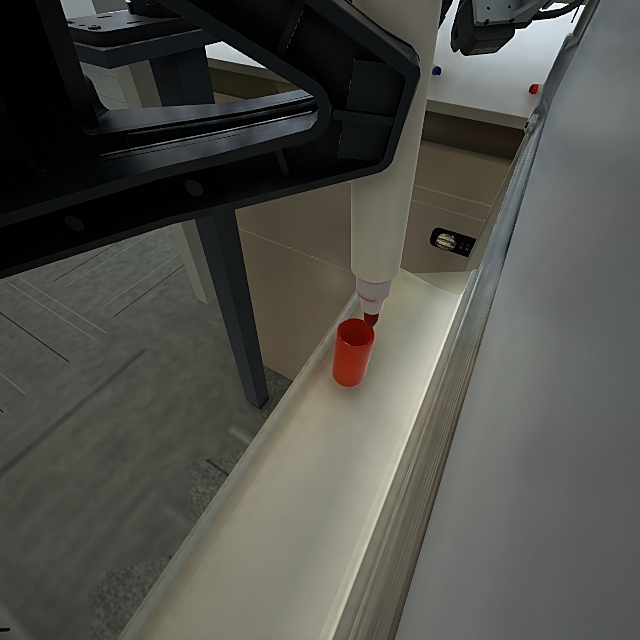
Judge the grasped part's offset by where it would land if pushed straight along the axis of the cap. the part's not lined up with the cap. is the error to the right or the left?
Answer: to the right
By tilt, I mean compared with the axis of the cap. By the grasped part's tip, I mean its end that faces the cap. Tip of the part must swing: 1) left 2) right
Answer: 1
